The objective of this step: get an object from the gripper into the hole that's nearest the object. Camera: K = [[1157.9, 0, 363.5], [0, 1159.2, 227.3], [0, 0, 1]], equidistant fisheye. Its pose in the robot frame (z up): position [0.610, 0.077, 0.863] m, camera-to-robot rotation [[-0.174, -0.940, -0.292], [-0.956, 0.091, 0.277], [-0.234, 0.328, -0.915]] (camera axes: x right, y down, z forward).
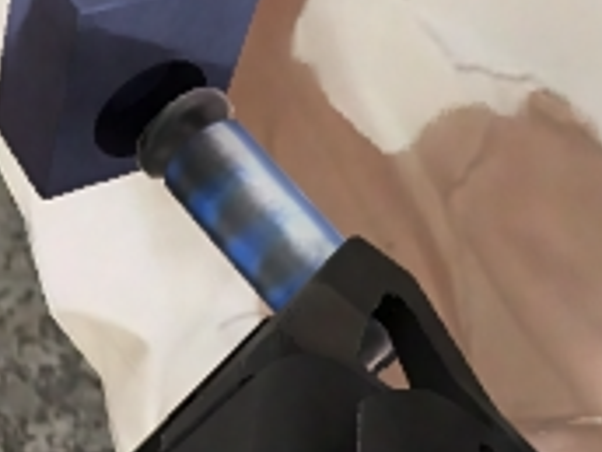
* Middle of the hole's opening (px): (150, 110)
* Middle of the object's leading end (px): (176, 125)
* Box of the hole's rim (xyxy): [93, 60, 206, 157]
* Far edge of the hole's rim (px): (171, 137)
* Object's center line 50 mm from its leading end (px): (353, 325)
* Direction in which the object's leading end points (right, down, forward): [-0.66, -0.72, 0.23]
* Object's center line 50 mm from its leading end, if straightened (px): (331, 328)
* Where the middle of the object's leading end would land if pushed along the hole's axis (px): (163, 108)

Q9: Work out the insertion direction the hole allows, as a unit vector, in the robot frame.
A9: [0.66, 0.60, -0.45]

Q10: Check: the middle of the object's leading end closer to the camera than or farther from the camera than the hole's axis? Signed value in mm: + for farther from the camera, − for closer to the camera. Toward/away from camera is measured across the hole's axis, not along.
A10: 2.1

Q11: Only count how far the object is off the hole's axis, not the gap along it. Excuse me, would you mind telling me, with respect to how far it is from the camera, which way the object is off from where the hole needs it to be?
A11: Too far from the camera

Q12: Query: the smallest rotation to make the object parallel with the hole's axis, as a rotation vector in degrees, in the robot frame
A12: [-6, 7, 1]

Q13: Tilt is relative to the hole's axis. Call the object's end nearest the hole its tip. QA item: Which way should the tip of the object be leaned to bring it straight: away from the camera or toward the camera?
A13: The tip should be leaned 9° away from the camera.

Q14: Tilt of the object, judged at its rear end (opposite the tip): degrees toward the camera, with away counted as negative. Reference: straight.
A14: -9°

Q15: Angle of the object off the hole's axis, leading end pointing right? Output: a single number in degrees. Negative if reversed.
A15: -4
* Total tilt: 10°
